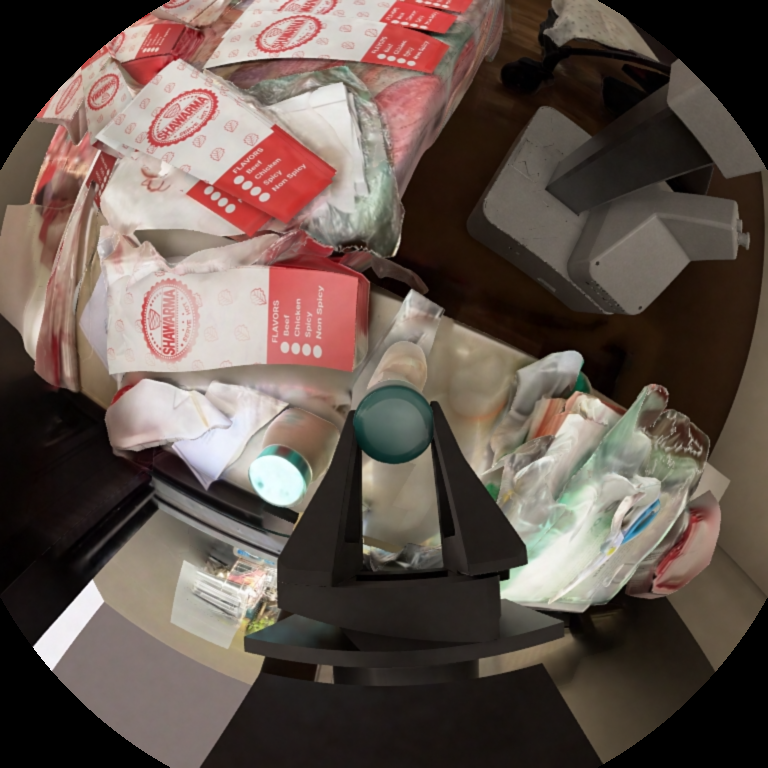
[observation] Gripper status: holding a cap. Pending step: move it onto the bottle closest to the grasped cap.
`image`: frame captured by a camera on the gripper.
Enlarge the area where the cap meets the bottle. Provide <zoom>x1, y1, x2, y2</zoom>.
<zoom>350, 330, 470, 450</zoom>
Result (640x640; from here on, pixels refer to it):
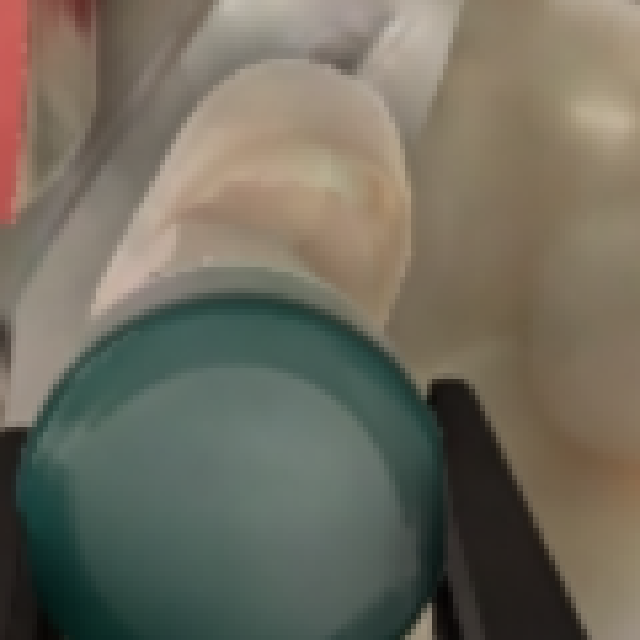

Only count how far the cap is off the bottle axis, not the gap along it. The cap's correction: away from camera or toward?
Away from the camera.

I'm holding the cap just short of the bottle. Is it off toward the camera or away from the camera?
It's off toward the camera.

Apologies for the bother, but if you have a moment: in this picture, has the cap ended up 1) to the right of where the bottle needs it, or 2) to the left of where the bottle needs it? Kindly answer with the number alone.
1

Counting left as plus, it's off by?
-2.2 mm

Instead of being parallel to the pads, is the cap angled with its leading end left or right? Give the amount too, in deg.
Left, 1°

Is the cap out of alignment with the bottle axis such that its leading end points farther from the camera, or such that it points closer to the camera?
Farther

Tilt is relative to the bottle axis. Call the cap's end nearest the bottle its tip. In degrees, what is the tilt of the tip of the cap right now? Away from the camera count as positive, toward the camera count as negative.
+6°

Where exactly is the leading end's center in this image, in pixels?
[232, 450]

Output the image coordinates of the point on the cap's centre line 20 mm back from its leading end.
[235, 513]

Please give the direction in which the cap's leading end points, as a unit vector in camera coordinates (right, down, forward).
[0.02, -0.16, 0.99]

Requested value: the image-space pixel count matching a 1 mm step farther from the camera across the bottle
8.6

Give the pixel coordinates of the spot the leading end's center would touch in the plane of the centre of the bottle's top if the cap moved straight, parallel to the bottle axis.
[234, 358]
